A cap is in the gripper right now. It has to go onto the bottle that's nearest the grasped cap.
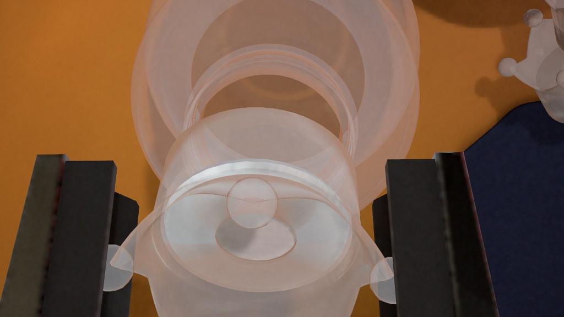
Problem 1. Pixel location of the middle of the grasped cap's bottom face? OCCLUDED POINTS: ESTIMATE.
[260, 182]
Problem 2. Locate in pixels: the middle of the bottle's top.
[266, 150]
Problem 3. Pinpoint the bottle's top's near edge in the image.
[279, 65]
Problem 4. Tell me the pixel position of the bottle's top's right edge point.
[352, 163]
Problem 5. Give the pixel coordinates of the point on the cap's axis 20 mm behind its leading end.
[254, 261]
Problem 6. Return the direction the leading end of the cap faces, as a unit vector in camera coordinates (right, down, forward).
[0.03, -0.67, 0.74]
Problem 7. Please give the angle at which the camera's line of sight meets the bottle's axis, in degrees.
20
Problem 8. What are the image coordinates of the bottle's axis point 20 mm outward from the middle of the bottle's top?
[261, 186]
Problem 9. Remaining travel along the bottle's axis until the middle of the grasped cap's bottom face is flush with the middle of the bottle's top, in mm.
9.1 mm
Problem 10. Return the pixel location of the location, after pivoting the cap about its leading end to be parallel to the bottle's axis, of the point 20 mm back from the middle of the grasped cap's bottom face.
[253, 227]
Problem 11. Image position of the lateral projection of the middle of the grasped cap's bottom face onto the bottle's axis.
[264, 165]
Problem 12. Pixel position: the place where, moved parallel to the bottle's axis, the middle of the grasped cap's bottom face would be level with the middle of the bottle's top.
[262, 166]
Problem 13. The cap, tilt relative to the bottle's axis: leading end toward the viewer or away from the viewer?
Toward
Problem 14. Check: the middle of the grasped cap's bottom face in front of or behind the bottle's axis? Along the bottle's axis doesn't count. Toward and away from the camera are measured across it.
Behind
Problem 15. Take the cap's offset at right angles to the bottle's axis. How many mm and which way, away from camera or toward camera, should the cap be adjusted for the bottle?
3.8 mm toward the camera.
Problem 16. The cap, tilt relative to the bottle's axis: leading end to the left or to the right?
Left
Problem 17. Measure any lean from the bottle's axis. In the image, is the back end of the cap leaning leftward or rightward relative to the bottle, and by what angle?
Rightward, 3°
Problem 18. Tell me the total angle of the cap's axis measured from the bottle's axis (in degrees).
22
